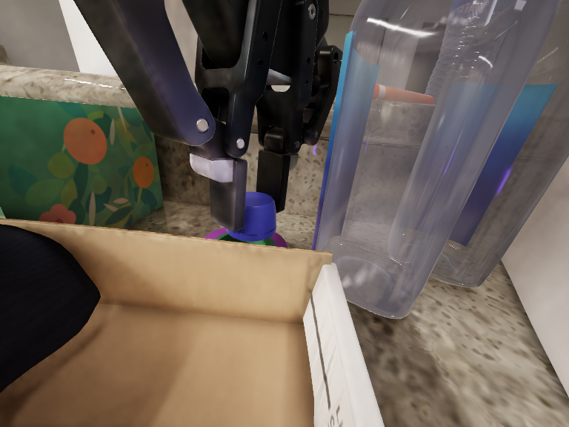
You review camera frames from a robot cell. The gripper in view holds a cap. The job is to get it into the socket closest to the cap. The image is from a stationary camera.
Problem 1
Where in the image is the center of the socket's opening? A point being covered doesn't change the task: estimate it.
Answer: (243, 245)
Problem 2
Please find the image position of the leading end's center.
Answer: (251, 229)
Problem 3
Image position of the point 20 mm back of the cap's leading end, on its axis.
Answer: (252, 200)
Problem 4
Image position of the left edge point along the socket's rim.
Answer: (215, 245)
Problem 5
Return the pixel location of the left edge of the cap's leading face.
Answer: (226, 229)
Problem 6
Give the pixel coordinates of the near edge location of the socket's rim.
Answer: (243, 261)
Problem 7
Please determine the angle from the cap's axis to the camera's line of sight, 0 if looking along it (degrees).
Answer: 61°
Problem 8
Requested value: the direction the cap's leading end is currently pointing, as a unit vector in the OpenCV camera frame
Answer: [-0.08, 0.91, 0.41]
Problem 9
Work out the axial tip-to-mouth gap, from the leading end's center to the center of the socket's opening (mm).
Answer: 11.8 mm
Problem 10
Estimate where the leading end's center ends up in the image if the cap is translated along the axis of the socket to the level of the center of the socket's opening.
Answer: (251, 245)
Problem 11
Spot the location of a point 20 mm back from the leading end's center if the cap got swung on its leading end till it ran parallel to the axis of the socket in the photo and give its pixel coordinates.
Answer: (252, 200)
